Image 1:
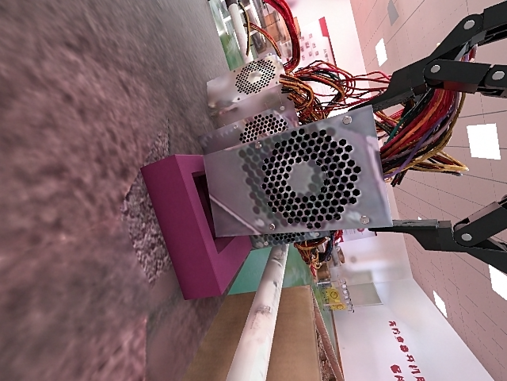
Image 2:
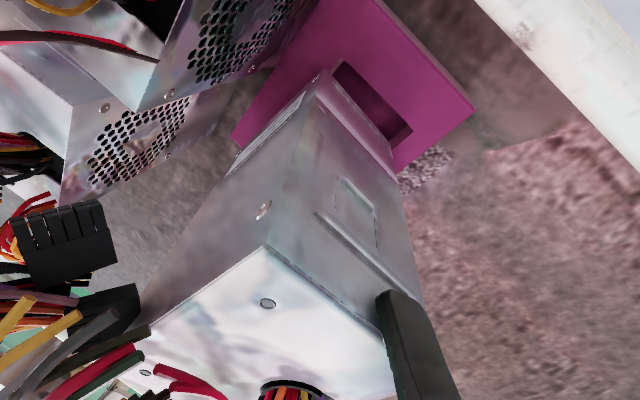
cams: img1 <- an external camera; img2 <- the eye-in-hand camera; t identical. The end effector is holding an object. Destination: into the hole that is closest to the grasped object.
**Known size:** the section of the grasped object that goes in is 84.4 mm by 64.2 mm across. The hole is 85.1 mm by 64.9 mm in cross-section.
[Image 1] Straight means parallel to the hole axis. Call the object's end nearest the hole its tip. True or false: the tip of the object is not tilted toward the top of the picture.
False
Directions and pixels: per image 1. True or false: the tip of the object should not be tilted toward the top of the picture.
True
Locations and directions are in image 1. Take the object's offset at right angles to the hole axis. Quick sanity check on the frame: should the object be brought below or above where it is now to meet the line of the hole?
Below
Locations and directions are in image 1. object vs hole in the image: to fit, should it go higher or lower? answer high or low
low
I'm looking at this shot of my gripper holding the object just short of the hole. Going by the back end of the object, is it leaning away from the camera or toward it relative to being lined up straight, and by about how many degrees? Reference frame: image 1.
Toward the camera, 11°
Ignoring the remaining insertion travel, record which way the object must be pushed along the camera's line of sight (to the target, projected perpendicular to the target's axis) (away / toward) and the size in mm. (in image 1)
Toward, 8 mm
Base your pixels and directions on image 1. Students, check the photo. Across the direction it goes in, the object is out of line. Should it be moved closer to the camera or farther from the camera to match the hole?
Closer
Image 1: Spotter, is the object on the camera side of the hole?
No
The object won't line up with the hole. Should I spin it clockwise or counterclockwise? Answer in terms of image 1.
Spin it 7° counterclockwise.
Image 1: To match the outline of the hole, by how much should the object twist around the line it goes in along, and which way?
Anticlockwise, 7°.
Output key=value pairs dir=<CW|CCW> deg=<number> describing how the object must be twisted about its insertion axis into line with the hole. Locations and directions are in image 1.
dir=CCW deg=7
